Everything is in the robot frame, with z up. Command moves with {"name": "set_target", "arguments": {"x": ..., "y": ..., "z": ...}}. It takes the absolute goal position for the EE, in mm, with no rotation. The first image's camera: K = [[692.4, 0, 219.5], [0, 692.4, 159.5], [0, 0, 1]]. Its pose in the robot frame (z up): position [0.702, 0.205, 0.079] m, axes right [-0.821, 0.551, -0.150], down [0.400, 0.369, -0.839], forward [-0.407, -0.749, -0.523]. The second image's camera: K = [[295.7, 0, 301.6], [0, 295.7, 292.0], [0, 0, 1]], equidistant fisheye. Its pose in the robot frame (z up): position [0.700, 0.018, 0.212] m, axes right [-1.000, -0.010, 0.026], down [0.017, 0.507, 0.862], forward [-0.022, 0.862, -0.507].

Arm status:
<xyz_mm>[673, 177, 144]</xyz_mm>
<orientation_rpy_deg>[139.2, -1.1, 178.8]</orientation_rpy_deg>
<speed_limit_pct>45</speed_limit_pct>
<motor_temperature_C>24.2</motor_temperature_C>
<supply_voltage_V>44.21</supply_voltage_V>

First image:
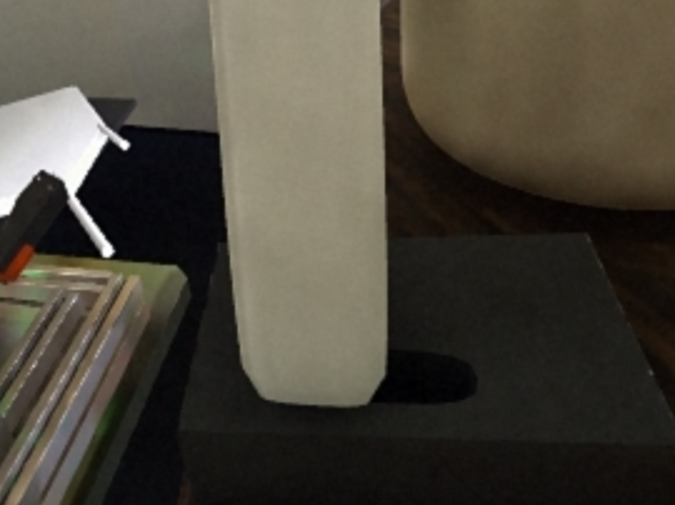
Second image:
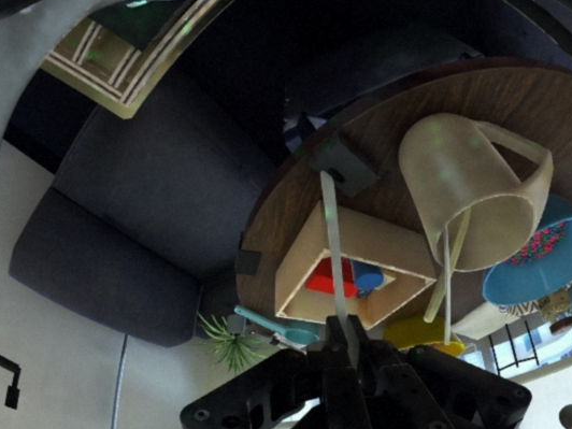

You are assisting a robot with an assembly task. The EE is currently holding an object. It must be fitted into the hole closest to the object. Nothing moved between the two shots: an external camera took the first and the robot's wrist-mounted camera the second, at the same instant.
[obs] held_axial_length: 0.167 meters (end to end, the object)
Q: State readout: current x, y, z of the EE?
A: [673, 177, 144]
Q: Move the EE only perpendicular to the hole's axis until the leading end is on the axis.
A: {"name": "set_target", "arguments": {"x": 665, "y": 179, "z": 144}}
